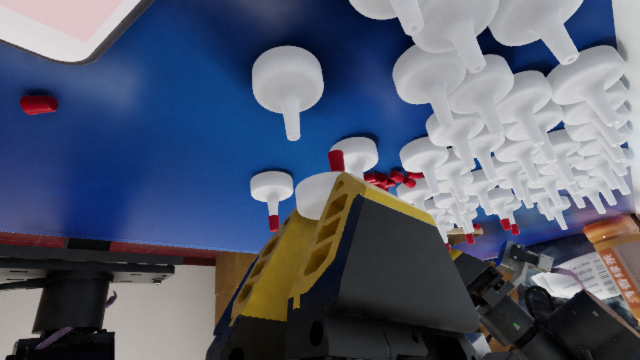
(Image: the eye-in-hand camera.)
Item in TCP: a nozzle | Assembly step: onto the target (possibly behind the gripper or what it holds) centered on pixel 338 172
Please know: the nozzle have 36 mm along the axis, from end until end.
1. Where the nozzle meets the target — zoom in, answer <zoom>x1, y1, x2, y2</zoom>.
<zoom>280, 140, 380, 240</zoom>
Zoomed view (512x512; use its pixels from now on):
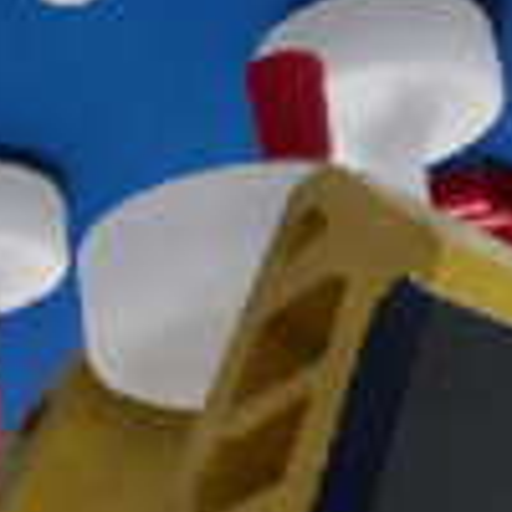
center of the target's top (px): [298, 165]
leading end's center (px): [246, 241]
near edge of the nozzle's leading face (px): [231, 165]
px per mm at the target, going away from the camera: 4.7
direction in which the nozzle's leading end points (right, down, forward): [-0.12, -0.89, 0.44]
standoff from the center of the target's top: 0.007 m
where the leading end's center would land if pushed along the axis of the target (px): [236, 175]
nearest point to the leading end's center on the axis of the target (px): [310, 232]
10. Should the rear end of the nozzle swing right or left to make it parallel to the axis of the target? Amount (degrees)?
0.0 degrees
